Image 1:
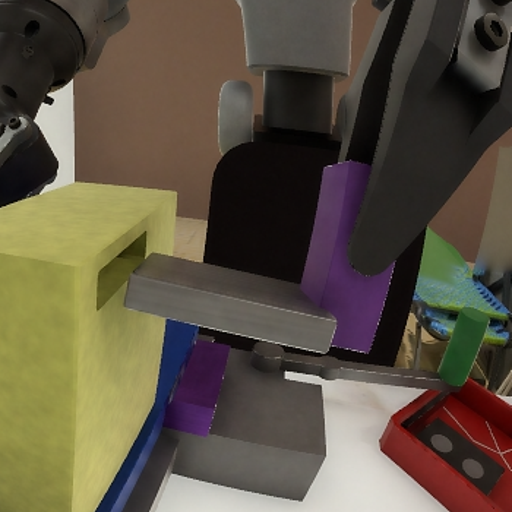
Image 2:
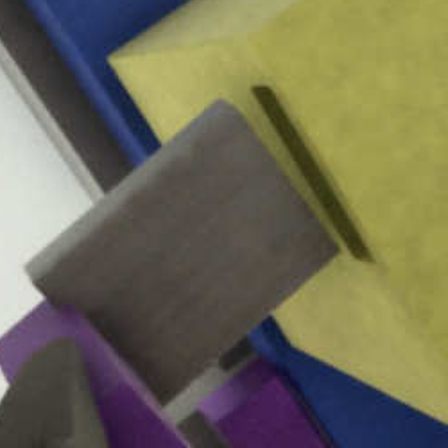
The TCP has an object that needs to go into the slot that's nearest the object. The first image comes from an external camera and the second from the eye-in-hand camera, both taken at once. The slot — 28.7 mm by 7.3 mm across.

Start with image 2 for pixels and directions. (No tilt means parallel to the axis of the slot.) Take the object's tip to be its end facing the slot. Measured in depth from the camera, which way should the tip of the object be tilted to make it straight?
Away from the camera
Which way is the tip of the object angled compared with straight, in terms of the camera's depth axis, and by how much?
Toward the camera, 7°
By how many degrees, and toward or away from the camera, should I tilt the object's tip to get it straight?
7 degrees, away from the camera.
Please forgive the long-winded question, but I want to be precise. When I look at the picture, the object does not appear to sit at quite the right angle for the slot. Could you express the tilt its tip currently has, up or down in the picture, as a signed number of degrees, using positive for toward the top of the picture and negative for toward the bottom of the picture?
+5°
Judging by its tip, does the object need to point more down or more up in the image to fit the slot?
down
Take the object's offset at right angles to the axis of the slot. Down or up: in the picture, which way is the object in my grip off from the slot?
up
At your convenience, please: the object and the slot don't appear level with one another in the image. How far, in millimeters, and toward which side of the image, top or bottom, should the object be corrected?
Toward the bottom, 2.5 mm
